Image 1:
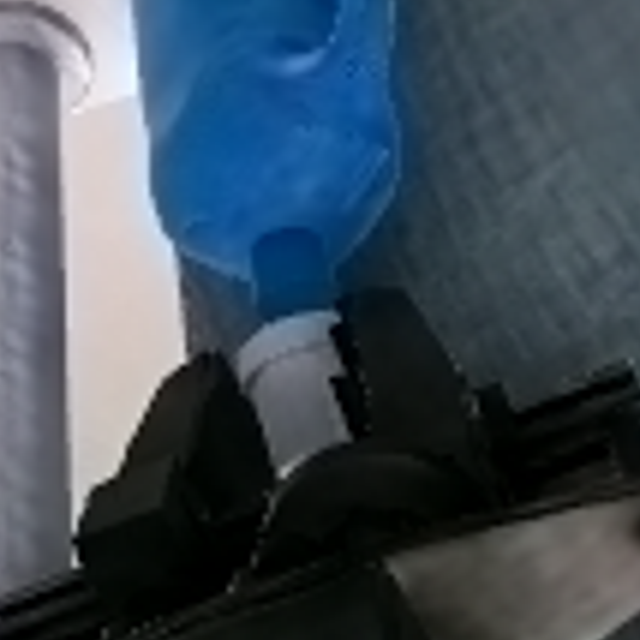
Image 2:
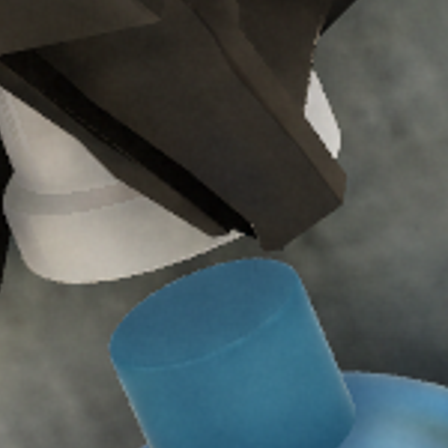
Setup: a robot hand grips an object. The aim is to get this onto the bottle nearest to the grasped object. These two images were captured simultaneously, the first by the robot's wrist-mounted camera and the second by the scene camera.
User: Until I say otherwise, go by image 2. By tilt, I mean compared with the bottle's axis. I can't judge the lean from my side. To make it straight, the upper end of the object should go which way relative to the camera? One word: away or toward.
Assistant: toward
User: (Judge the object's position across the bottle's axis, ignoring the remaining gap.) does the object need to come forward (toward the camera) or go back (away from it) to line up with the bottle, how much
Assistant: forward, 1.7 mm
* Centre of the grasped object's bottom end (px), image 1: (305, 348)
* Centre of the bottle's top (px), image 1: (297, 304)
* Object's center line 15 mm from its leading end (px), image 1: (324, 422)
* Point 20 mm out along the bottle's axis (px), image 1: (315, 399)
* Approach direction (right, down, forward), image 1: [-0.16, -0.78, 0.61]
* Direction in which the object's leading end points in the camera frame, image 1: [-0.22, -0.80, 0.56]
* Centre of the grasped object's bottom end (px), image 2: (184, 202)
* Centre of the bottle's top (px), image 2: (201, 310)
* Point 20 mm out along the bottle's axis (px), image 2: (103, 84)
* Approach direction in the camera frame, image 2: [0.35, 0.85, 0.40]
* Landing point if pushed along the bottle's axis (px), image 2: (223, 291)
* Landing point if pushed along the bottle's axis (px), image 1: (299, 312)
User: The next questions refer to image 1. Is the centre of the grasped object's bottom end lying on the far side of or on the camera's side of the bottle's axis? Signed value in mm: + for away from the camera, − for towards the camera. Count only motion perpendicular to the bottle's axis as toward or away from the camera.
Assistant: 2.6
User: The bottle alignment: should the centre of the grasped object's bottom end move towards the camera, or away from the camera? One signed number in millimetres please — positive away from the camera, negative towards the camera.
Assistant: -2.6
